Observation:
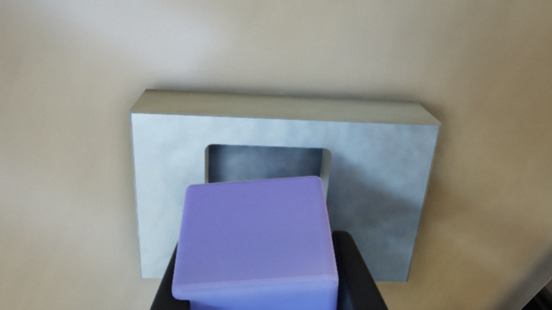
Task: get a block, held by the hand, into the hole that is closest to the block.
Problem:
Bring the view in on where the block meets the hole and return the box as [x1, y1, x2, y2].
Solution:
[70, 10, 370, 310]
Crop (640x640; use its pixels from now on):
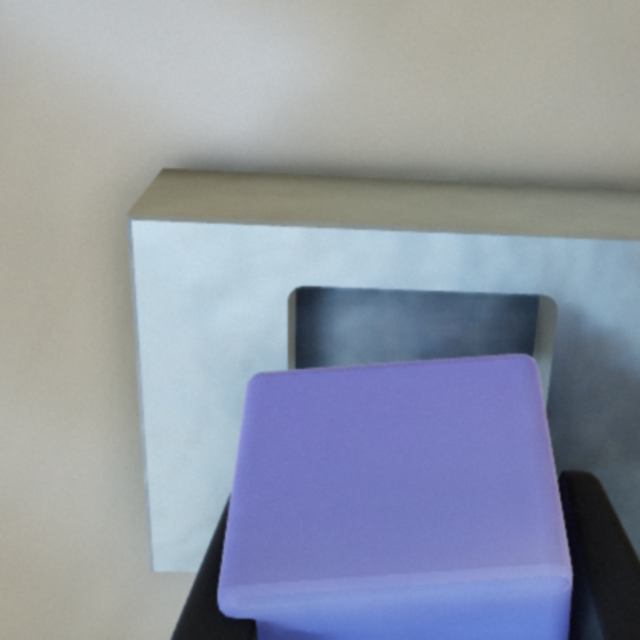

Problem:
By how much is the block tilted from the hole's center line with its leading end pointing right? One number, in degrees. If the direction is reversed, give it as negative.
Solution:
1

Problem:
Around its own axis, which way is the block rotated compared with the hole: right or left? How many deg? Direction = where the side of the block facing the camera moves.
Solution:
8° left

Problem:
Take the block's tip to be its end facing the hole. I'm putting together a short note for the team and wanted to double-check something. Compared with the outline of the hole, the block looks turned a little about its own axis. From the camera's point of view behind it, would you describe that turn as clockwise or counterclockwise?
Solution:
Counterclockwise

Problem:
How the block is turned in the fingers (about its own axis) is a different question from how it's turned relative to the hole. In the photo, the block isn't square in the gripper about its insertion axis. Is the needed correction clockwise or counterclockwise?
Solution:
Clockwise

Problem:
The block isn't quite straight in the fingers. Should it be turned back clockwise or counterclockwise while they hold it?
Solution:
It should be turned back clockwise, 8 degrees.

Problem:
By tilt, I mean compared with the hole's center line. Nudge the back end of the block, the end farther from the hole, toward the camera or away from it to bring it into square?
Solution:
Toward the camera

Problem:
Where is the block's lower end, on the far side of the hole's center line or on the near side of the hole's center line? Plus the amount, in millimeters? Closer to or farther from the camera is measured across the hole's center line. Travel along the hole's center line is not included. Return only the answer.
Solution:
0.6 mm to the near side

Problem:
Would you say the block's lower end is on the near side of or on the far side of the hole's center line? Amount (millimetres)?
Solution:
0.6 mm to the near side
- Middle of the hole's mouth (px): (417,416)
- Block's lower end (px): (403,452)
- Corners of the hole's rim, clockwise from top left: (287,285), (559,295), (531,532), (287,527)
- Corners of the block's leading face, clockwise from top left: (245,365), (536,344), (533,524), (293,541)
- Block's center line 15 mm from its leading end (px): (405,574)
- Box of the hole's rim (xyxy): [287, 285, 559, 532]
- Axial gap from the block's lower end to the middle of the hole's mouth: 8.7 mm
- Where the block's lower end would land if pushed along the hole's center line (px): (401,413)
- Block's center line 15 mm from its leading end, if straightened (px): (406,537)
